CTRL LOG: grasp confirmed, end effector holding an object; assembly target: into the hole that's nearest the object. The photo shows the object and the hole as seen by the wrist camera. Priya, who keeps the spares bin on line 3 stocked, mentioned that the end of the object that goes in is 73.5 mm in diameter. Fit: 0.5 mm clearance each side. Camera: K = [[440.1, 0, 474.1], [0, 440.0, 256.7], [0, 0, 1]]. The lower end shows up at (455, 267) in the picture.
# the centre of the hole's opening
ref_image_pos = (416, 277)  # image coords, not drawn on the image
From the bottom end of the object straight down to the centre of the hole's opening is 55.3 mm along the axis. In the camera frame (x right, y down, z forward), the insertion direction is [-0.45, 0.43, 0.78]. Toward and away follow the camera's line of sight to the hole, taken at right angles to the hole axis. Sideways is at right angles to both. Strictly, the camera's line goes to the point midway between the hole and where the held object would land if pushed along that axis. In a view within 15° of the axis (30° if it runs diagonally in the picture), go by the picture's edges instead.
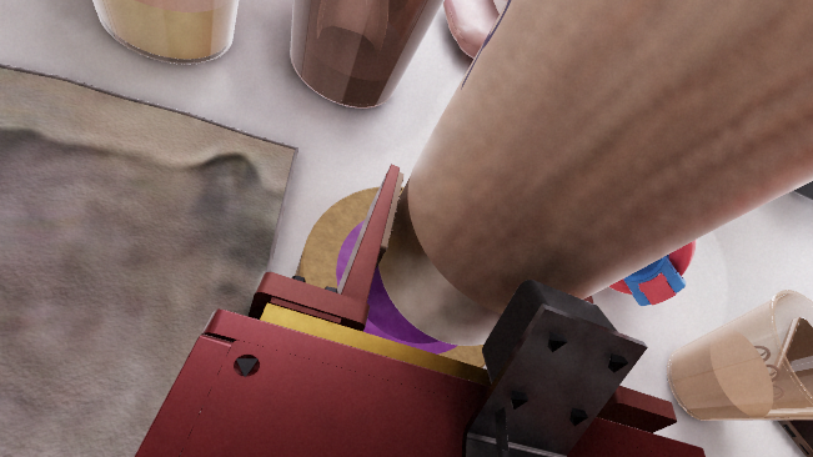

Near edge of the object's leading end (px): (407, 322)
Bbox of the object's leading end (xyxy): [377, 199, 523, 346]
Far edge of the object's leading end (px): (494, 224)
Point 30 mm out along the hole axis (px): (437, 254)
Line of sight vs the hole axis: 32°
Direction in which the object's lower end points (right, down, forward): [-0.46, 0.43, 0.78]
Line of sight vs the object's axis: 36°
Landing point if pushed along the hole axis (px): (412, 311)
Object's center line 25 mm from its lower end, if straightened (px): (482, 241)
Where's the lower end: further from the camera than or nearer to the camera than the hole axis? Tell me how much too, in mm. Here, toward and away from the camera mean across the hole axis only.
17.1 mm nearer
